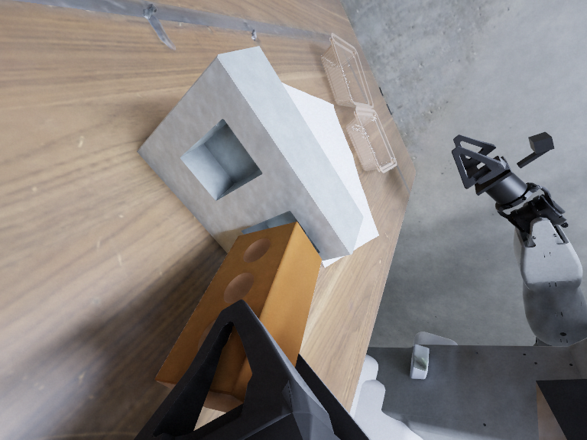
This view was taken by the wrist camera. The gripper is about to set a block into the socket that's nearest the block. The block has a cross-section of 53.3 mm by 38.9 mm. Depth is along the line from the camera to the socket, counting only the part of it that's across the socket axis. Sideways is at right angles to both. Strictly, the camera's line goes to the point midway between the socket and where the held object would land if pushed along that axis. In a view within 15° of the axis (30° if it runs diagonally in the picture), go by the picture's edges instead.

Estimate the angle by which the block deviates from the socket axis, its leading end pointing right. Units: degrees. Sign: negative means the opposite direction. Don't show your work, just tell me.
-8

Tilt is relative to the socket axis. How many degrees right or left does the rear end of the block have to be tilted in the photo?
8° left.

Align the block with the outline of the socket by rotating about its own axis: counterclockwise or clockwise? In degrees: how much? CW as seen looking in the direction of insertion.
8° counterclockwise

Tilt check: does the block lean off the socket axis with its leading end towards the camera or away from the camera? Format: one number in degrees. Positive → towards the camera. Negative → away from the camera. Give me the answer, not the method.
+1

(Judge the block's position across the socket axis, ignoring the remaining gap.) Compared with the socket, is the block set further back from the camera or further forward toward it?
Further forward
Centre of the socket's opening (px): (278, 241)
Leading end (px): (279, 246)
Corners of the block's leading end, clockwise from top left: (237, 235), (297, 220), (322, 258), (265, 267)
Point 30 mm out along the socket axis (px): (260, 269)
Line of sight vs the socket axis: 50°
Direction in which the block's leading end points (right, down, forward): [0.26, -0.67, 0.70]
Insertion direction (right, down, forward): [0.37, -0.58, 0.72]
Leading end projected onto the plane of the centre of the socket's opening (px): (283, 240)
